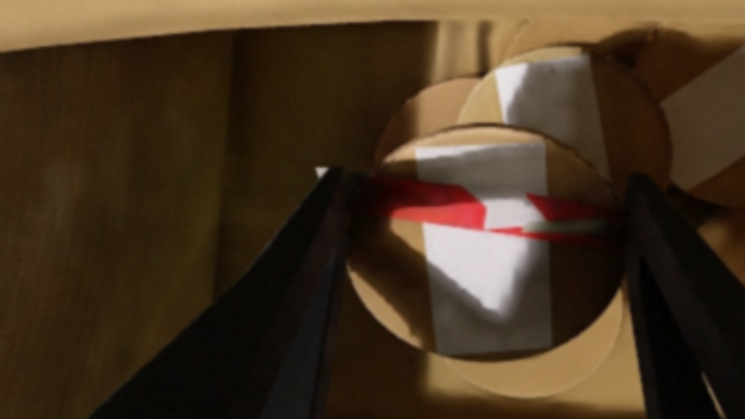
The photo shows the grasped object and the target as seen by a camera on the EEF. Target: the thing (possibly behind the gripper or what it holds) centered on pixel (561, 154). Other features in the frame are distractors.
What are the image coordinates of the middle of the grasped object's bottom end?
[486, 247]
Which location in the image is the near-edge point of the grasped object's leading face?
[493, 122]
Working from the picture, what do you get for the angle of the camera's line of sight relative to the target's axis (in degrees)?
17°
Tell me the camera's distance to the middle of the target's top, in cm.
17.3 cm
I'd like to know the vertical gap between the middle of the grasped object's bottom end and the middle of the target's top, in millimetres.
41.1 mm
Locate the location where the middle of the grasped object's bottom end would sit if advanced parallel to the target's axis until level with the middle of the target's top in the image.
[499, 179]
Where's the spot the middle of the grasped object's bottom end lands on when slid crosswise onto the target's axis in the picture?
[567, 216]
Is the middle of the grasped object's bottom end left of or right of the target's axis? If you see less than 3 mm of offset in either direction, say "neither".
left
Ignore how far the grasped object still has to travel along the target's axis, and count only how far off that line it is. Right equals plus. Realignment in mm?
15.6 mm
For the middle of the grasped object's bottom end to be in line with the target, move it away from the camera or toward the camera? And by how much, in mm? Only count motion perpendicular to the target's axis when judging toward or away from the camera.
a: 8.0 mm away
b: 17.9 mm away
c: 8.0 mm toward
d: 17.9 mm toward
c
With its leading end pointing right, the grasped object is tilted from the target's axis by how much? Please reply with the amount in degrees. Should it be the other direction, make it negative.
-6
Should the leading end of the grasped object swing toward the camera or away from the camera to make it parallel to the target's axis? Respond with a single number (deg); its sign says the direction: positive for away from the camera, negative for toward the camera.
13
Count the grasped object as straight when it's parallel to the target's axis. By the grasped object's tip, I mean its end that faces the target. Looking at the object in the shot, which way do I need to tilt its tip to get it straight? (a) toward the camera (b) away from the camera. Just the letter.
b
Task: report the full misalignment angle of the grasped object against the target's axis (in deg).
14°
